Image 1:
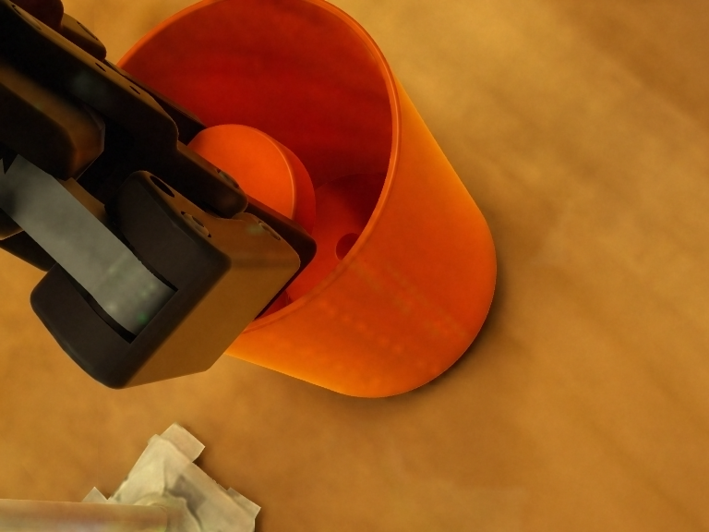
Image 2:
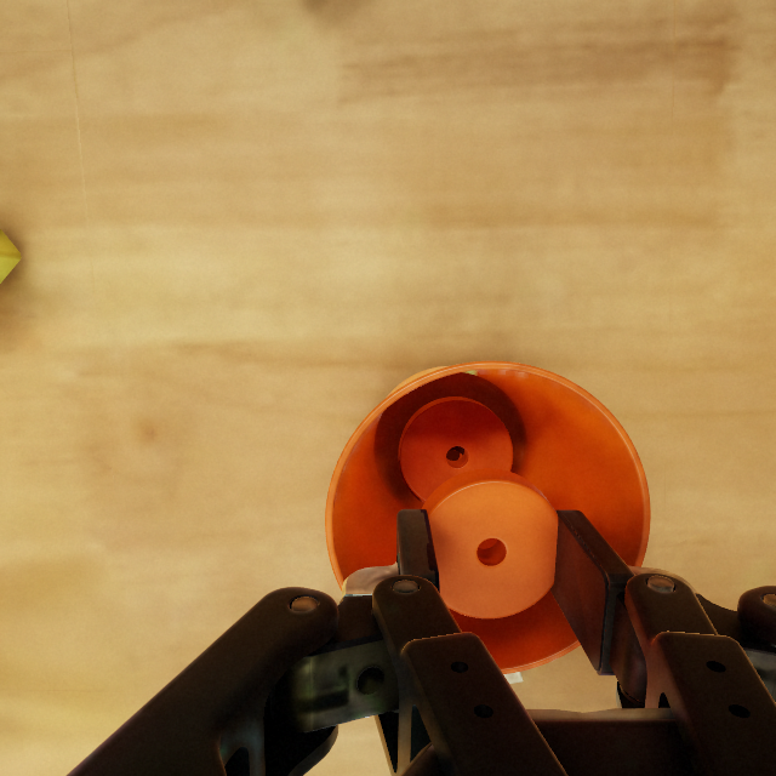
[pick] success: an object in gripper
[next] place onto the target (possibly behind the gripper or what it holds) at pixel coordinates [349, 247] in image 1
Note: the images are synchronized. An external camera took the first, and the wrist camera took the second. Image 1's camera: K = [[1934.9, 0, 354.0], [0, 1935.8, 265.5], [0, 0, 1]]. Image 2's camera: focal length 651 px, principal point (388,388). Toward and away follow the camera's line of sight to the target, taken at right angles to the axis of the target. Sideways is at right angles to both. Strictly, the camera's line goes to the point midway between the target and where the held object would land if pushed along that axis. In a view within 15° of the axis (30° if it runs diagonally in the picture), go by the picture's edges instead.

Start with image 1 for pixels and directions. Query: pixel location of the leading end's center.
(239,221)

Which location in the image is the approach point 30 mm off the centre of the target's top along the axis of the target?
(293,202)

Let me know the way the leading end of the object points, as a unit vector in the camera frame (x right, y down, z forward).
[0.43, 0.26, 0.86]

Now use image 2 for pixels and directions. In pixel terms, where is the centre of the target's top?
(456,456)

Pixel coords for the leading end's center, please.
(484,534)

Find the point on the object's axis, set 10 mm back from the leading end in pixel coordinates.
(491,551)

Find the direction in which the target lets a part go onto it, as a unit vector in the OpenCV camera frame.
[-0.02, -0.14, 0.99]

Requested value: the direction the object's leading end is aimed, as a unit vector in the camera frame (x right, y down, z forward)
[-0.03, -0.20, 0.98]

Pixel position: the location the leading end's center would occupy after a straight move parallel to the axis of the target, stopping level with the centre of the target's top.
(463,487)

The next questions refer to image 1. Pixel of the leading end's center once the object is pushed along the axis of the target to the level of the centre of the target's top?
(325,284)

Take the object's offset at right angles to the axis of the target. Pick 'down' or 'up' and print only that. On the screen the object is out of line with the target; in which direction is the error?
down

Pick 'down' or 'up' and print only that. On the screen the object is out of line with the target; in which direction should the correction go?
up

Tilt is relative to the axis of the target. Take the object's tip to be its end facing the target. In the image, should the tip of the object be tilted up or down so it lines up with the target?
down
